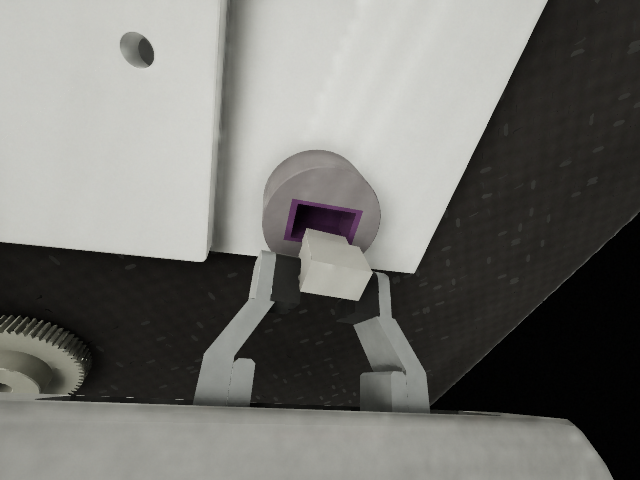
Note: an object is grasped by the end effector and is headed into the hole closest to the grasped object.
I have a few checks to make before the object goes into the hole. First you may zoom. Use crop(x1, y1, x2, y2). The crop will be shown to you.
crop(260, 160, 410, 310)
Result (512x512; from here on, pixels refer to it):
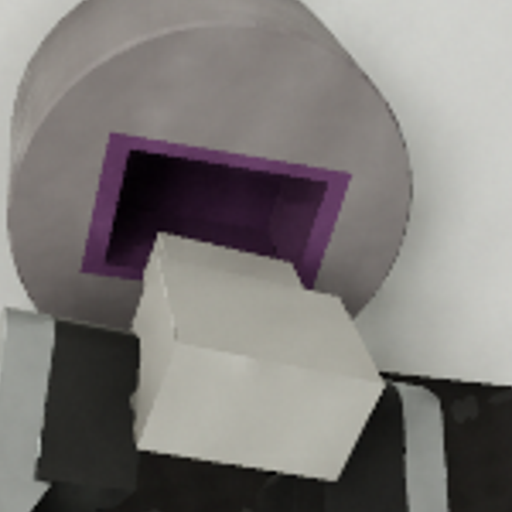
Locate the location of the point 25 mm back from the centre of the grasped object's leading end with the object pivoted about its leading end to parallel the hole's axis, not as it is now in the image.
[256, 413]
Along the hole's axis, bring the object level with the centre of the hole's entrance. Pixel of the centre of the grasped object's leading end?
[211, 264]
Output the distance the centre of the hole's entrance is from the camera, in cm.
11.5 cm
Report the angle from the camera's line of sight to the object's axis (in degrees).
32.3 degrees
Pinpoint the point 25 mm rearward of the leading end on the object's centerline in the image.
[259, 410]
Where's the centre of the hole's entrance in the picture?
[215, 223]
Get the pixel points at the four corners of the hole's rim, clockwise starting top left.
[129, 148], [328, 182], [292, 289], [103, 264]
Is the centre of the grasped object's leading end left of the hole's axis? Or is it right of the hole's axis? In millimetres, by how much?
Left, 1.9 mm
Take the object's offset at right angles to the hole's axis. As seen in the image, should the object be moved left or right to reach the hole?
Right
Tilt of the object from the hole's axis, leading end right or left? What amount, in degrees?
Left, 0.8 degrees
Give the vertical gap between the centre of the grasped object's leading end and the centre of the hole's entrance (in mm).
3.0 mm
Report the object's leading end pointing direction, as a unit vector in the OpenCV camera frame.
[-0.16, -0.50, 0.85]
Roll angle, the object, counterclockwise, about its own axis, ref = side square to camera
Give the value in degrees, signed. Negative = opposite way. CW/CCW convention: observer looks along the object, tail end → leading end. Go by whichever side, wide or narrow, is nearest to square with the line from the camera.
-35.4
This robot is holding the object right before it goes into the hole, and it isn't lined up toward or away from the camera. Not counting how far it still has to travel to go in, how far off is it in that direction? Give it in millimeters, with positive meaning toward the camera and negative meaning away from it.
-5.2 mm
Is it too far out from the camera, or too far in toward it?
Too far out from the camera, 5.2 mm.
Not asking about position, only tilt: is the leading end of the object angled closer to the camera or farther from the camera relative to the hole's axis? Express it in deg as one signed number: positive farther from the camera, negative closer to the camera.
0.5
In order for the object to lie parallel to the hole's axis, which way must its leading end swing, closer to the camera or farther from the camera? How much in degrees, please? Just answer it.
Closer, 0.5 degrees
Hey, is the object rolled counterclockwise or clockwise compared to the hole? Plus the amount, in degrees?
Clockwise, 5.4 degrees
